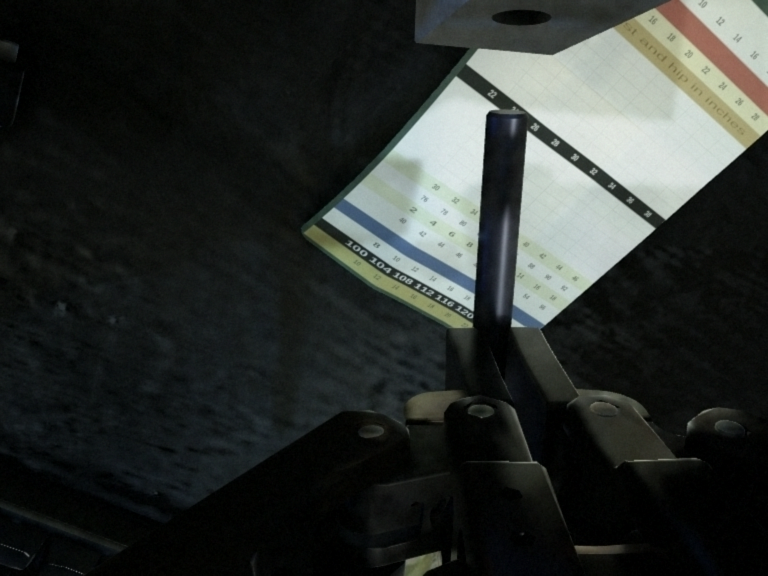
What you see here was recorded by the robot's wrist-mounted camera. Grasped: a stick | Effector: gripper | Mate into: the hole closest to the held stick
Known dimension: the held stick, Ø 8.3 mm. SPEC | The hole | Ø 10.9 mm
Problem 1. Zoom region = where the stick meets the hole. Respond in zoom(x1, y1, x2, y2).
zoom(350, 0, 640, 290)
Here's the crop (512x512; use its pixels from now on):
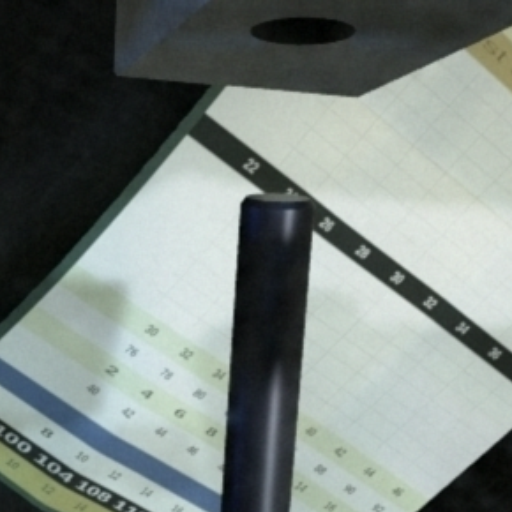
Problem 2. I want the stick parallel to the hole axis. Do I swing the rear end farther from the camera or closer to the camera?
Closer
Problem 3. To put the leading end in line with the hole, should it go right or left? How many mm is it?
1.7 mm right
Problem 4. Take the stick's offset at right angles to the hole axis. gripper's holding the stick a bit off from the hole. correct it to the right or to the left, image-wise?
to the right
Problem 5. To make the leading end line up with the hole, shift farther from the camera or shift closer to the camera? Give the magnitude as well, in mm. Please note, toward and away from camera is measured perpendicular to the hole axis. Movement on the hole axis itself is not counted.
8.5 mm closer
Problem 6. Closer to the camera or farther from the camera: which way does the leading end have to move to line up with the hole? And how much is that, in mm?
8.5 mm closer
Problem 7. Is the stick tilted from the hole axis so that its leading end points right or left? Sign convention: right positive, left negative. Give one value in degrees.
1.4
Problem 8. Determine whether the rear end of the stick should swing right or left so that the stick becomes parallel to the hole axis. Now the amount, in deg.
1.4 degrees right
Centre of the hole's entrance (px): x=302, y=31
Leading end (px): x=278, y=197
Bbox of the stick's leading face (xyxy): [240, 192, 315, 202]
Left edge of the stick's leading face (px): x=240, y=195
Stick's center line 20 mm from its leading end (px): x=265, y=372
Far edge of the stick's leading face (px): x=278, y=192
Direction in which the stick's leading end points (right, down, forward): [0.02, -0.94, -0.34]
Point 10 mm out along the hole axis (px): x=297, y=129
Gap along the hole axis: 15.8 mm
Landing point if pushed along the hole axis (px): x=285, y=52
